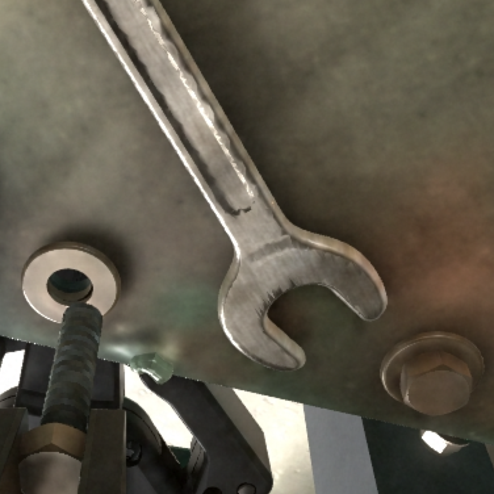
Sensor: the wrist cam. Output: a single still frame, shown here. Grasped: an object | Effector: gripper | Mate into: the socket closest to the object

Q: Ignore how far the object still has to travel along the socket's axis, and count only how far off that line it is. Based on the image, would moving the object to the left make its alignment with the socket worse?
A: No
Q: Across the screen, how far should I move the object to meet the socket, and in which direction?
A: 4 mm to the left
